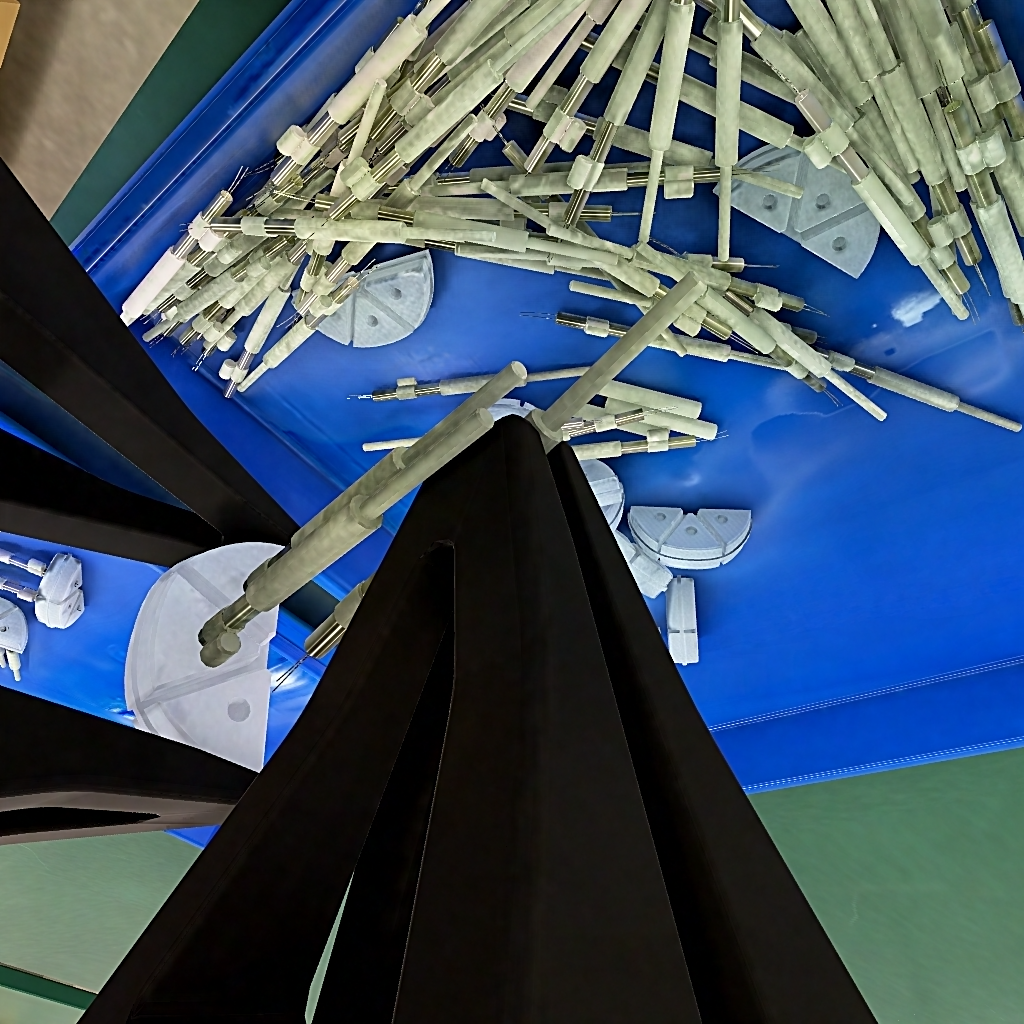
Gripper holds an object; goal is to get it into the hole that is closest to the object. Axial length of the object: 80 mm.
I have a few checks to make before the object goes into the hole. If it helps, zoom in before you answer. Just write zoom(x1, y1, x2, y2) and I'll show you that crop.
zoom(180, 570, 360, 750)
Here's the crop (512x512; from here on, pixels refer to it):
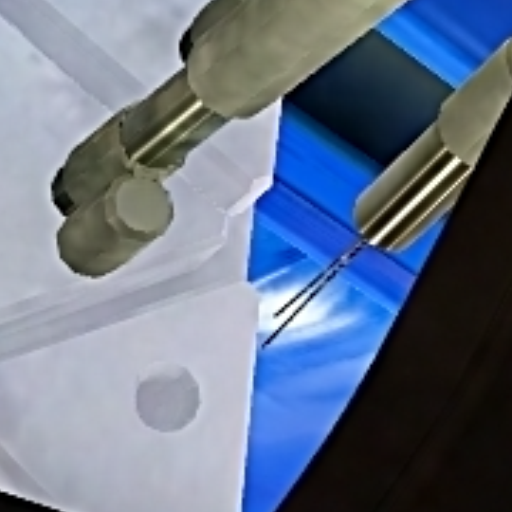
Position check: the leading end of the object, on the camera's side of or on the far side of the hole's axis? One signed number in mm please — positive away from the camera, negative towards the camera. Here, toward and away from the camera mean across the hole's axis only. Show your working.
Leading end at (269, 331), hole at (163, 397)
Gap along the axis ≈ 7.2 mm
Pushed straight in, it lands at (202, 373)
Its miss has a component of 46.3 px away from the camera
Scale that way ≈ 17.96 px/mm
Offset = 46.3 / 17.96 = 2.6 mm
=> 2.6
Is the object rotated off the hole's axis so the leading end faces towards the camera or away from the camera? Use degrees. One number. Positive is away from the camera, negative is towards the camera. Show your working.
Leading end at (269, 331)
20 mm back along its center line: (483, 126)
If it were straight, that would be at (485, 195)
The difference has a component of 38.4 px away from the camera
At about 17.45 px/mm, that's 38.4 / 17.45 = 2.2 mm
Its tail end leans asin(2.2 / 20) = 6° that way, so its leading end points towards the camera
=> -6
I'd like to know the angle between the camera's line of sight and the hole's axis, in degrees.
30°
